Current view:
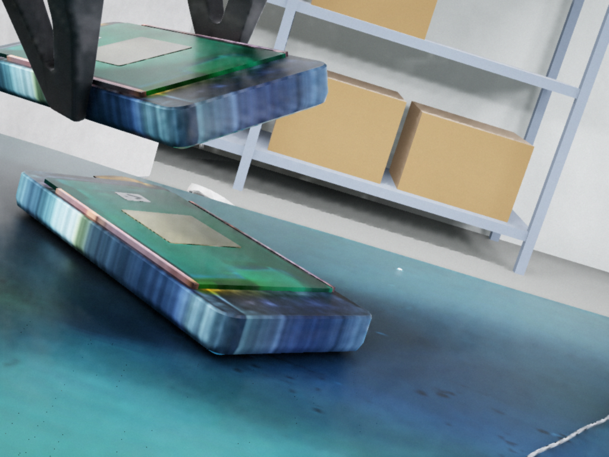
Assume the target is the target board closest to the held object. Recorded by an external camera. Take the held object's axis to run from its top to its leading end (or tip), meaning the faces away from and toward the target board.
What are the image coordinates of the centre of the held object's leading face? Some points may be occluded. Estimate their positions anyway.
(143, 96)
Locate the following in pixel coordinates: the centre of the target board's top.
(182, 229)
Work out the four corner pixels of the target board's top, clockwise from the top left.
(36, 175), (173, 189), (338, 288), (194, 283)
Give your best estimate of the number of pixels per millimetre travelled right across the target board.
3.4
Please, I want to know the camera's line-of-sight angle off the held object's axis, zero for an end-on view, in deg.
75.2 degrees
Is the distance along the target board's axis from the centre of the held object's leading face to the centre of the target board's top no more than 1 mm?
No
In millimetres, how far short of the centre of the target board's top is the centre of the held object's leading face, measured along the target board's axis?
31.8 mm
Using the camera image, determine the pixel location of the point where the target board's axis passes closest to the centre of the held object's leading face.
(211, 126)
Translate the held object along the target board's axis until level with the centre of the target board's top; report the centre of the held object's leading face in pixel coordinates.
(117, 194)
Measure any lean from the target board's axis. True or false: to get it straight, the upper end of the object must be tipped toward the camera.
False
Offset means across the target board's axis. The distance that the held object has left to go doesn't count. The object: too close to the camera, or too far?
Too far
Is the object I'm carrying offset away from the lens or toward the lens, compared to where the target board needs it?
It's offset away from the lens.
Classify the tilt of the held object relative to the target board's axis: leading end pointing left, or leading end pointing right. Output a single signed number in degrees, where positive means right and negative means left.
+21.1
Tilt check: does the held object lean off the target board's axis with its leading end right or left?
Right
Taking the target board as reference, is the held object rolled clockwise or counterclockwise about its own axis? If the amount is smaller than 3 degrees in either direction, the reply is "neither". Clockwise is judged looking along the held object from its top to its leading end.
neither
